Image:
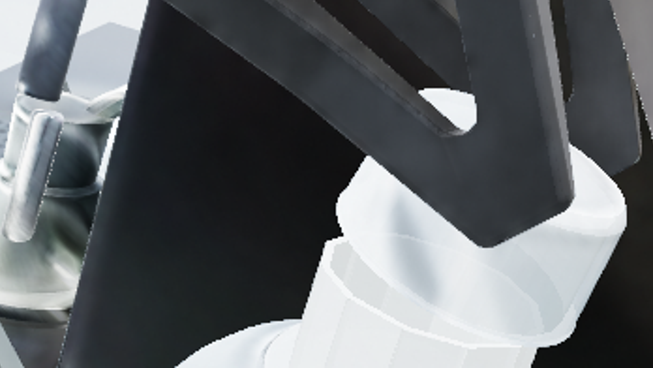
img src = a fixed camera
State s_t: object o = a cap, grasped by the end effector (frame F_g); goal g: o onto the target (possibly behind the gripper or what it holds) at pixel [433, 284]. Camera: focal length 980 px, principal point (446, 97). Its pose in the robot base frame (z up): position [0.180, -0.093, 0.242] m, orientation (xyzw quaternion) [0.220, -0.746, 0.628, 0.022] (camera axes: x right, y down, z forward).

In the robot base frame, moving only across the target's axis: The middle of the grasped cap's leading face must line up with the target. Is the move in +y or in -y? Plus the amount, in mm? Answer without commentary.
+y, 5.4 mm

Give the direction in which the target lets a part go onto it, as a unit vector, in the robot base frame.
[0.00, 0.00, -1.00]

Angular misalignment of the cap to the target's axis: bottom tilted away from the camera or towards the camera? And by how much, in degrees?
away, 3°

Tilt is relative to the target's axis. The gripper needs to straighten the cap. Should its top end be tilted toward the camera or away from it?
away

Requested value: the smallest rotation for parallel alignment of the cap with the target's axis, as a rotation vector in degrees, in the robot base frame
[1, 9, 0]

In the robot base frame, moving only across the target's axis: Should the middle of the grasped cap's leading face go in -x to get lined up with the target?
no

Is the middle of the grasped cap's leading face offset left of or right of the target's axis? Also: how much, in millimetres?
right, 2.3 mm

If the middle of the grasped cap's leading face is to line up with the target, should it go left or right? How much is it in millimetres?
left, 2.3 mm

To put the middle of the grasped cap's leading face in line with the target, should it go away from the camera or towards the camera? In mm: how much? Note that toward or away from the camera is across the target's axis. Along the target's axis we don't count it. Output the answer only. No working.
towards, 5.0 mm

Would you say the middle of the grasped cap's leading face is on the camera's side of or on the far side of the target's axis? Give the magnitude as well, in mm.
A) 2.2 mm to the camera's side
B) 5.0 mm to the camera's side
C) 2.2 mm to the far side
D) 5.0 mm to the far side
D

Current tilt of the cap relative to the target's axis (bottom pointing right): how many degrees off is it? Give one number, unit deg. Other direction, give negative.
-9

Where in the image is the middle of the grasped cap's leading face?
(459, 257)

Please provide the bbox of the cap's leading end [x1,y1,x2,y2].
[336, 181, 576, 347]

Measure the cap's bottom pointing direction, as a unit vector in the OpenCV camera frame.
[-0.45, 0.85, 0.27]

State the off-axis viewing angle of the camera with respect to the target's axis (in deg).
67°

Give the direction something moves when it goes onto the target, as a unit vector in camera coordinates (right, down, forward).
[-0.31, 0.93, 0.21]

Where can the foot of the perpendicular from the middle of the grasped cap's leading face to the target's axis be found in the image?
(441, 263)

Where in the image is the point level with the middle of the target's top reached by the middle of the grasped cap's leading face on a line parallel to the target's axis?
(451, 278)
